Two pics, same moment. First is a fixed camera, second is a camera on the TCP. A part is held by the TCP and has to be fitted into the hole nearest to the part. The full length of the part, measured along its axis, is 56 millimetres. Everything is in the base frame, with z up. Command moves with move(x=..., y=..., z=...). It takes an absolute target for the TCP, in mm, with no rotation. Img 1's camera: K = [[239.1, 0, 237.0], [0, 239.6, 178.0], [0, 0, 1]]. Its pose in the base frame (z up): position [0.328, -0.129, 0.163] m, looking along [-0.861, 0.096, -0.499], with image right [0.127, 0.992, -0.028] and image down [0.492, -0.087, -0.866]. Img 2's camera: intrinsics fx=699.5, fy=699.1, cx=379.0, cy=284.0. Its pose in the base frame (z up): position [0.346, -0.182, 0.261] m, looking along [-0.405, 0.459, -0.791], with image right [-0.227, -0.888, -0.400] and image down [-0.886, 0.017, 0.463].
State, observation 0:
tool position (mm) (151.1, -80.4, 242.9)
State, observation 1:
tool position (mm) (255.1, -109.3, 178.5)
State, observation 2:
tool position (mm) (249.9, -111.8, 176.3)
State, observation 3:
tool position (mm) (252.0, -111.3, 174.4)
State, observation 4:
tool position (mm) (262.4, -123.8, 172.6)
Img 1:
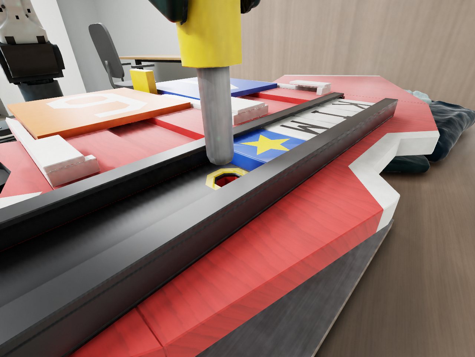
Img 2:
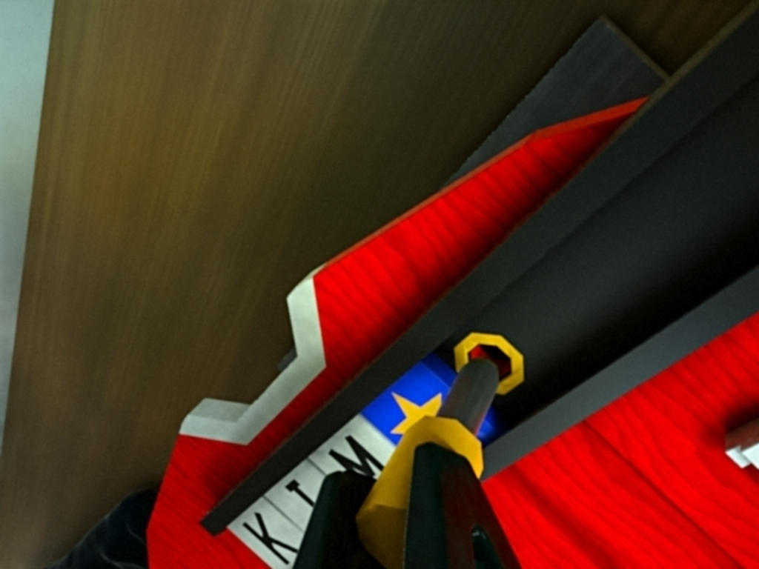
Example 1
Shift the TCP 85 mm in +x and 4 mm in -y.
move(x=347.4, y=-127.8, z=172.6)

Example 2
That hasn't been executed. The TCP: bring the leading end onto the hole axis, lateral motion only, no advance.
move(x=256.5, y=-120.9, z=172.6)
